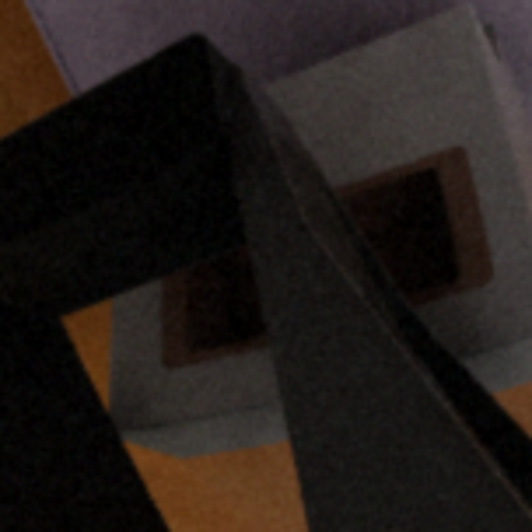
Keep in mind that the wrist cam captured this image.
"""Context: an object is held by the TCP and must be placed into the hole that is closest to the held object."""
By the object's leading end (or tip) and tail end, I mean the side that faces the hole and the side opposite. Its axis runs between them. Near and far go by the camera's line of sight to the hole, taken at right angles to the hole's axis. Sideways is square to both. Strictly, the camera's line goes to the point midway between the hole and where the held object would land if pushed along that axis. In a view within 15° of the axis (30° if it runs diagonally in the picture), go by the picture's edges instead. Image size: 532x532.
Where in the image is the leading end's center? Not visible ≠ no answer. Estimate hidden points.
[164, 226]

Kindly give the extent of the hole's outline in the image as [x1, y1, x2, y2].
[185, 164, 460, 354]

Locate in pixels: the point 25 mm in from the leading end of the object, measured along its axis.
[61, 156]

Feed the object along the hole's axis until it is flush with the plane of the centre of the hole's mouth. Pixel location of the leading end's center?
[245, 281]

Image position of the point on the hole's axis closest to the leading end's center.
[234, 205]

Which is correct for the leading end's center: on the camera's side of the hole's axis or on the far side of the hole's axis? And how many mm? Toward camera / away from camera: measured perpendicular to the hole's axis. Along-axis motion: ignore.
Far side, 9.5 mm

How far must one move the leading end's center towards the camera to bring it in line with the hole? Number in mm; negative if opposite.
9.5

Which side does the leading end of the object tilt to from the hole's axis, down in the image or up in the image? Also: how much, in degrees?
Up, 1 deg

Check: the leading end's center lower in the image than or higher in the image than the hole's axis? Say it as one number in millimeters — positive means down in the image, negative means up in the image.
9.3

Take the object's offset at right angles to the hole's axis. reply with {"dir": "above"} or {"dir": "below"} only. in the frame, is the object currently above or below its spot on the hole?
{"dir": "below"}

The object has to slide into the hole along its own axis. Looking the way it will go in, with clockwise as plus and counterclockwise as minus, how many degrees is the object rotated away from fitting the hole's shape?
-5°

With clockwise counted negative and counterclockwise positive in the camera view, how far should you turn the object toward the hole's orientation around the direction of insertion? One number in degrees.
-5°
